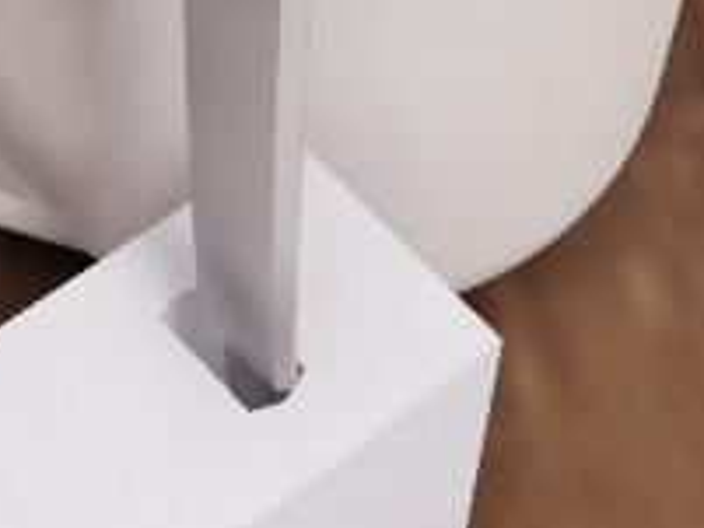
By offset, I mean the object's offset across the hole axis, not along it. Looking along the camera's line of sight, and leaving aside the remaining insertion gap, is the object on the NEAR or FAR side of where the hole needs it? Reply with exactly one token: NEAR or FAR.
NEAR
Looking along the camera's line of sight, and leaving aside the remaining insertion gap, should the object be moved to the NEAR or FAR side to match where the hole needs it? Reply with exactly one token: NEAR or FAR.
FAR
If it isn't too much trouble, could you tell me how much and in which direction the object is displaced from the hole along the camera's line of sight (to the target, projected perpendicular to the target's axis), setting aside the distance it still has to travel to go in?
2 mm toward the camera
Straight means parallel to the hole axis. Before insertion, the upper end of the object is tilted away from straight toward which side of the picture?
Right
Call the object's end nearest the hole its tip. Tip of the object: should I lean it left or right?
Right.
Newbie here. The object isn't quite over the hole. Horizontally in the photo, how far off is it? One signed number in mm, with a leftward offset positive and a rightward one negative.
-1 mm
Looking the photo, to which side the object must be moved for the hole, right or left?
Left
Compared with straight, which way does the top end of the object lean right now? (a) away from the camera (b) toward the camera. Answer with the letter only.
a
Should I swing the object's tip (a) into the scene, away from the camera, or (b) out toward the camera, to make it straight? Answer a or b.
a
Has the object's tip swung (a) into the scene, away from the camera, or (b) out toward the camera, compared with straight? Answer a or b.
b
